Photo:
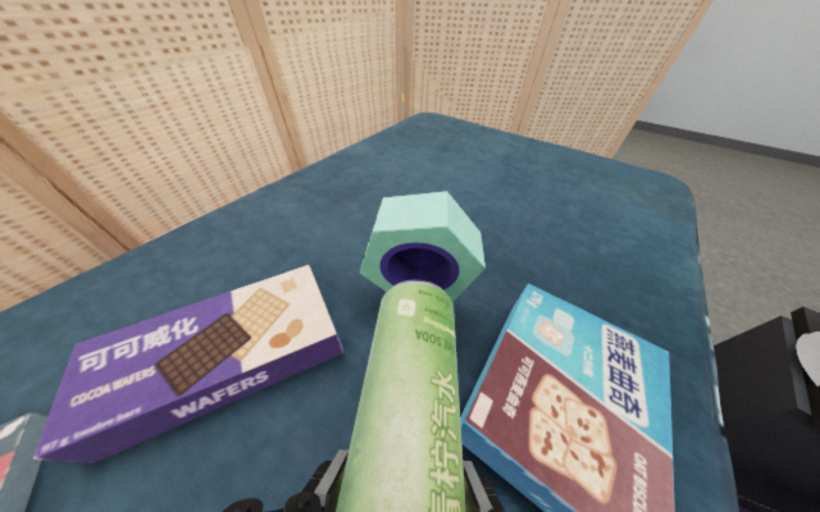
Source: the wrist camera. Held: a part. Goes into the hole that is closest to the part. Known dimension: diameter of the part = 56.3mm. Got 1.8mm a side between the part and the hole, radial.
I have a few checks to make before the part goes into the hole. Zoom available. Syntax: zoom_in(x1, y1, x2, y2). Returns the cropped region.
zoom_in(230, 82, 660, 512)
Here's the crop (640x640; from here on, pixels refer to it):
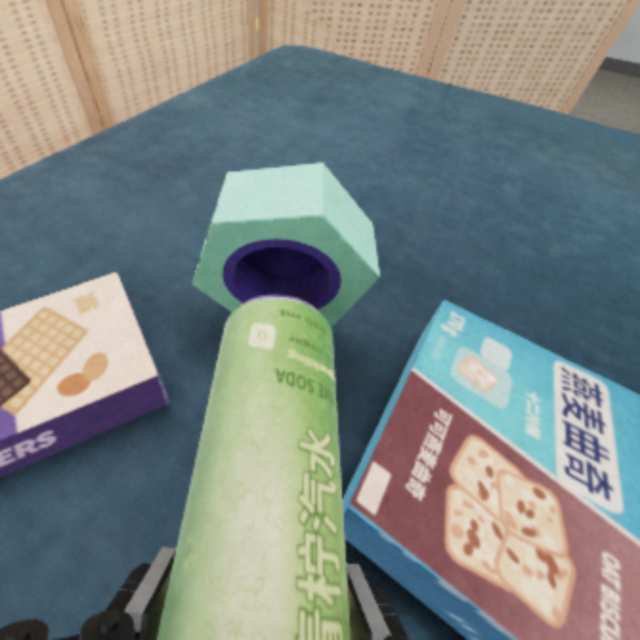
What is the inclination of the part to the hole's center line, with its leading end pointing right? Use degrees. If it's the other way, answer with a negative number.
-1
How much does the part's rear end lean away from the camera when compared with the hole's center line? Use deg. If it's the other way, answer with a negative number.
-6
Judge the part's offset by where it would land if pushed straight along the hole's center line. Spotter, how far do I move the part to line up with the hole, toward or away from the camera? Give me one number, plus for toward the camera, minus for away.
-7 mm
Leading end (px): (278, 325)
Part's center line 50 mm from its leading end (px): (271, 415)
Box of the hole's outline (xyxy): [232, 247, 329, 309]
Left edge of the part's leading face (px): (232, 321)
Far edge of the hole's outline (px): (278, 309)
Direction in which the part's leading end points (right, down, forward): [0.08, -0.65, 0.75]
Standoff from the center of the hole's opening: 36 mm
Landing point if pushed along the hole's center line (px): (283, 274)
